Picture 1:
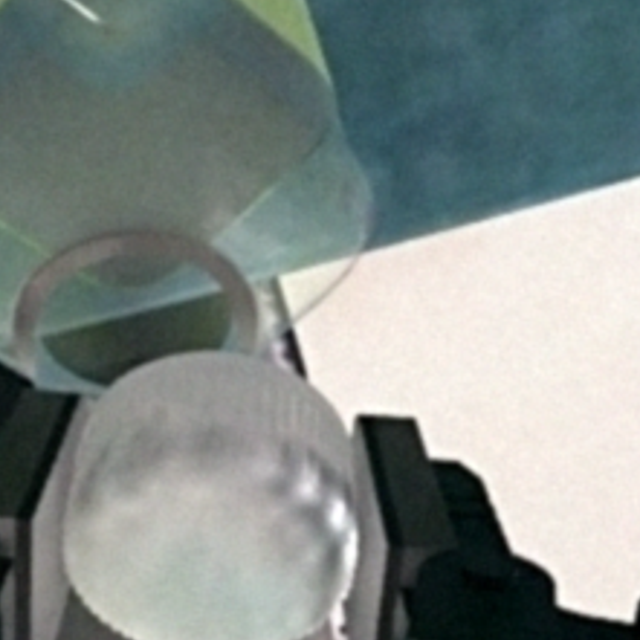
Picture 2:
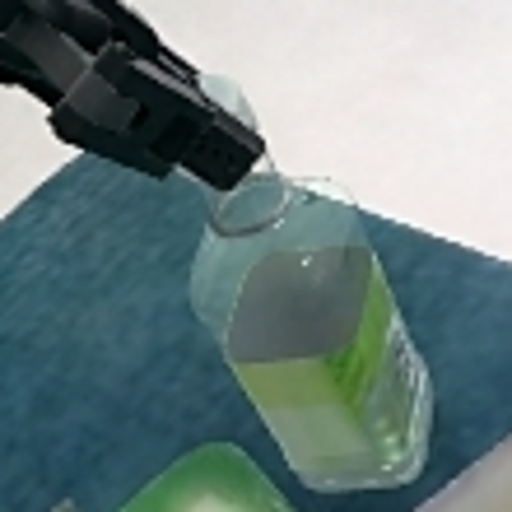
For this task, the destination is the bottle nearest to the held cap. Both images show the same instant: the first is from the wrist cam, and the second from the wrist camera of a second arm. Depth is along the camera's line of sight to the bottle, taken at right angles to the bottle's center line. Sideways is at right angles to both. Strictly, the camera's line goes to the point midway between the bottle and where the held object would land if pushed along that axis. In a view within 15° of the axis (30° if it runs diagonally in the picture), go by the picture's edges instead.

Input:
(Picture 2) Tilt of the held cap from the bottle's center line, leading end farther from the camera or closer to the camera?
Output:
farther
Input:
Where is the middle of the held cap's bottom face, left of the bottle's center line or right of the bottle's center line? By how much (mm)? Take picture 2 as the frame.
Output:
left, 1.6 mm
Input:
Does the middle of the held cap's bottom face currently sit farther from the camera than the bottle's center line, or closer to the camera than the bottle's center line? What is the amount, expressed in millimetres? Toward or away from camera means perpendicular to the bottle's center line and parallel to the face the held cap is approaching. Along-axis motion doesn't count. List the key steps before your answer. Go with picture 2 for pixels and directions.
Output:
Picture 2: leading end at [215, 141], bottle at [249, 202]
Picture 1: leading end at [216, 462], bottle at [136, 333]
Let g be the gap along the axis, d the offset away from picture 2's camera, and s the offset to the right in picture 2
s ≈ -1.6 mm
In picture 2 it looks 23.7 mm out along the axis: 0.81 g + 0.58 d = 23.7
In picture 1 it looks 8.1 mm across the axis (right is positive): 0.97 d - 0.24 s = 8.1
Solving: g = 23.6 mm, d = 8.0 mm
Answer: farther, 8.0 mm
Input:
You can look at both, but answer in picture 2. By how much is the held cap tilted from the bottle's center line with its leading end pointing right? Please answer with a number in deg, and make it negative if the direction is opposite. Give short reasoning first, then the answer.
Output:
Leading end at [215, 141]
10 mm back along its center line: [203, 123]
If it were straight, that would be at [204, 119]
The difference has a component of 2.7 px left
At about 3.04 px/mm, that's 2.7 / 3.04 = 0.9 mm
Its back end leans asin(0.9 / 10) = 5° that way, so its leading end points right
Answer: 5
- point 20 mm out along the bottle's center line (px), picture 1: [145, 444]
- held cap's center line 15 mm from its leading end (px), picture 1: [209, 549]
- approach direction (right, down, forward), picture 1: [-0.13, -0.56, 0.82]
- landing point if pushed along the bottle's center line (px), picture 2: [239, 192]
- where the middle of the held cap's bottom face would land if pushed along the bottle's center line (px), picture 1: [198, 331]
